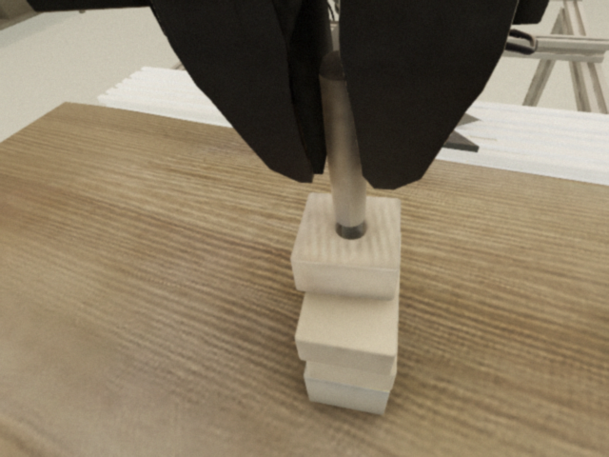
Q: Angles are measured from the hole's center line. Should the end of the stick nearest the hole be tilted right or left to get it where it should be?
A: left
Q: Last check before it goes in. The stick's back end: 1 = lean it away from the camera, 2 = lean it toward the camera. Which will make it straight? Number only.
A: 1
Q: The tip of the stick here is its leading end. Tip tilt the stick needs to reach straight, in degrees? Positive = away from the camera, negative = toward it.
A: -10°
